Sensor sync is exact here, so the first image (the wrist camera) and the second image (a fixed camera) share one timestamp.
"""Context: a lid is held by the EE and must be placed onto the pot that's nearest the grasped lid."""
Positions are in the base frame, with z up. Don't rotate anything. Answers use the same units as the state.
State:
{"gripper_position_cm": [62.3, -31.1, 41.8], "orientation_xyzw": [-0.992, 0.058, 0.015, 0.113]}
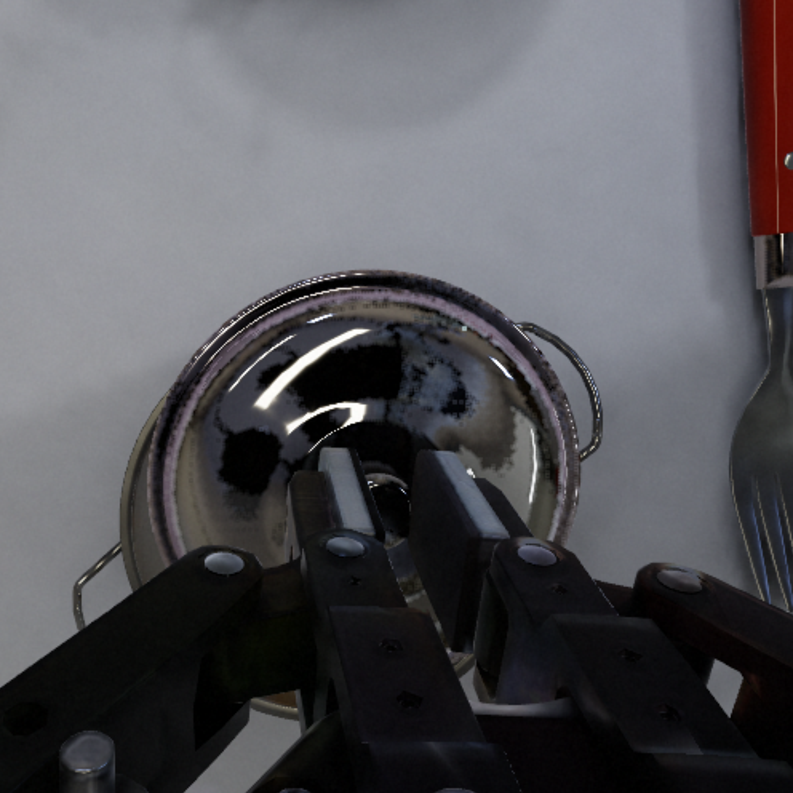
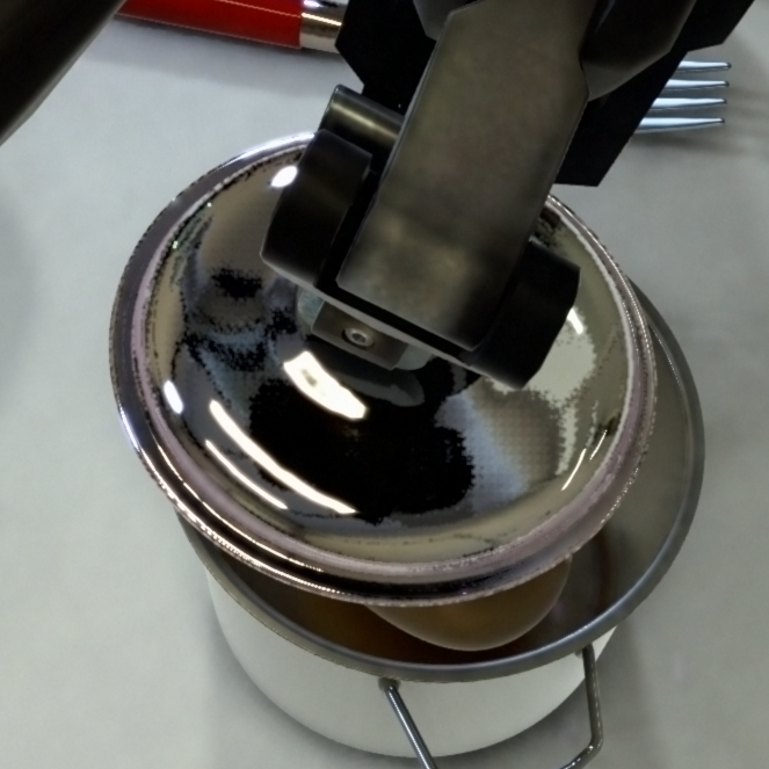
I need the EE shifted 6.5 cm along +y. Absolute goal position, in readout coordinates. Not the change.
[62.3, -24.6, 41.8]
